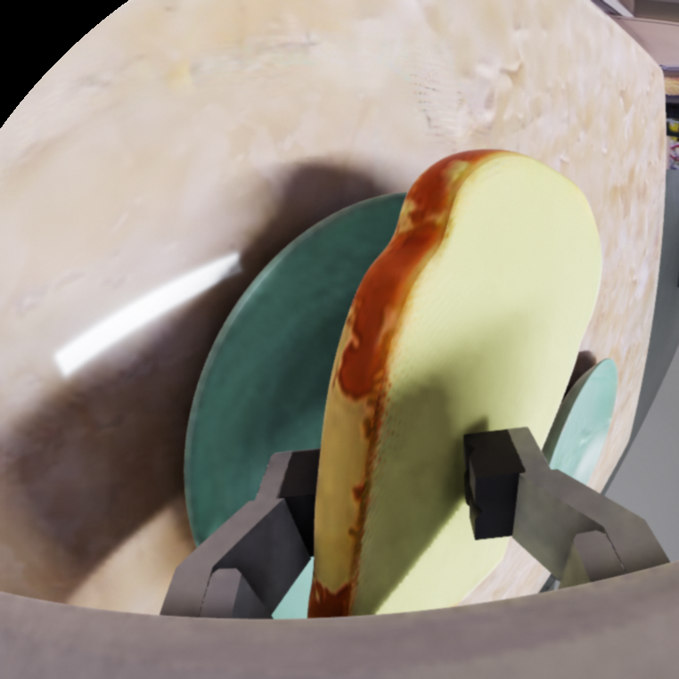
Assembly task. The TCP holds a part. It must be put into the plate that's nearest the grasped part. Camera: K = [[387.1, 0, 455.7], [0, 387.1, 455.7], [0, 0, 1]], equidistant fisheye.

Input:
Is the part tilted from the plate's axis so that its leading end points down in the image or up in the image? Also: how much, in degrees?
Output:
1° down
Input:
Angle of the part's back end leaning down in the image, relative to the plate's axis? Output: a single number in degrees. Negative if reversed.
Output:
-1
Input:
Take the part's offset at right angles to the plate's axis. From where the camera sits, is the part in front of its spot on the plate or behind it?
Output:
in front
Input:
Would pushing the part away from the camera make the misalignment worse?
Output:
No
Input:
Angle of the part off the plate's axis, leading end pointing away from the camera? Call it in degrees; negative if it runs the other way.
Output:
-4
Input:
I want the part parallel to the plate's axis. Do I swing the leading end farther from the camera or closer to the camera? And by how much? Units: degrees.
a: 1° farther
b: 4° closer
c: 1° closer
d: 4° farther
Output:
d
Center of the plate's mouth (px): (427, 445)
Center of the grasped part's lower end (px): (466, 426)
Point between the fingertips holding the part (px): (402, 460)
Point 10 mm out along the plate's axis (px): (447, 454)
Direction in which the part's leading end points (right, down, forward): [-0.82, -0.36, 0.44]
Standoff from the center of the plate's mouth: 26.5 mm
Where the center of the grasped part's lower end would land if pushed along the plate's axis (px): (400, 399)
